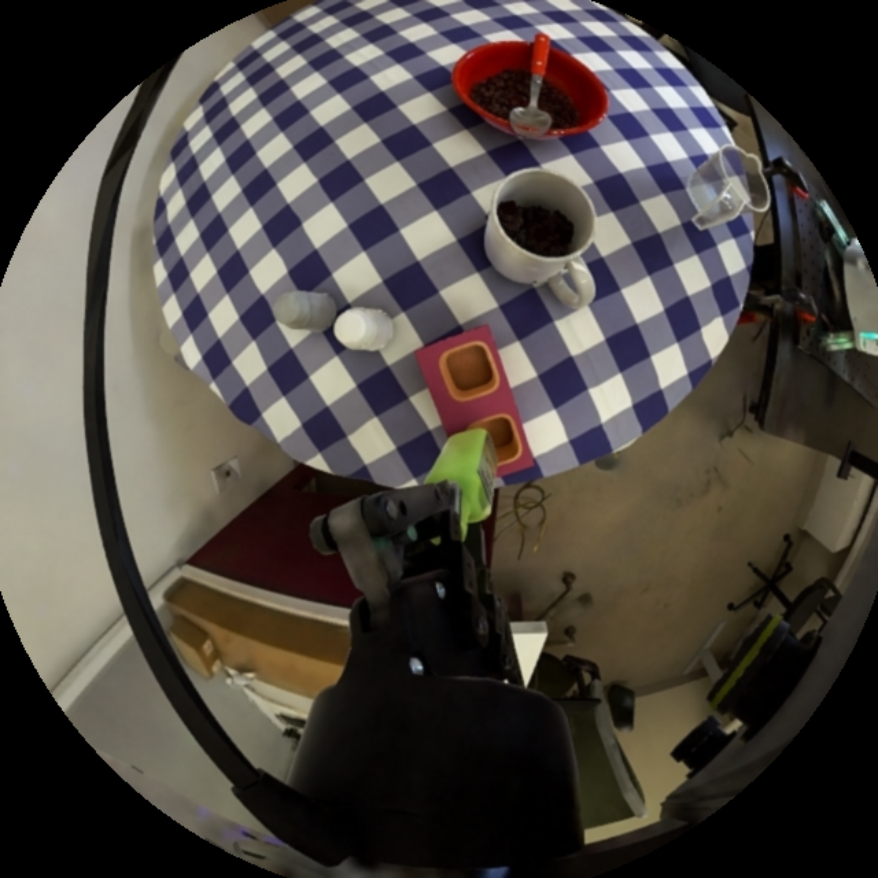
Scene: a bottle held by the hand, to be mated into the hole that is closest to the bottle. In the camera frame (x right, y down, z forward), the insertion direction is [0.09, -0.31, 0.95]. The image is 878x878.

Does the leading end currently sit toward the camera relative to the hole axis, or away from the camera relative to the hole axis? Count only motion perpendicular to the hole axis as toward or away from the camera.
away

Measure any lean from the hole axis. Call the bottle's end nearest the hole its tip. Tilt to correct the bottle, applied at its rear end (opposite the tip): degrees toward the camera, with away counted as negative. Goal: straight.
3°

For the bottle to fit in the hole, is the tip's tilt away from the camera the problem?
No

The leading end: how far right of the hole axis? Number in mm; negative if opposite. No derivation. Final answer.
-19.9
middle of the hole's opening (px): (494, 441)
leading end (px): (473, 451)
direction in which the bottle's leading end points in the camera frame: [0.23, -0.37, 0.90]

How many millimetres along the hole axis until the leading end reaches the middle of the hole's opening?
Can't tell exactly from this far: roughly 0 to 28 mm. A closer look would help.
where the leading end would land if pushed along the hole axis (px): (472, 447)
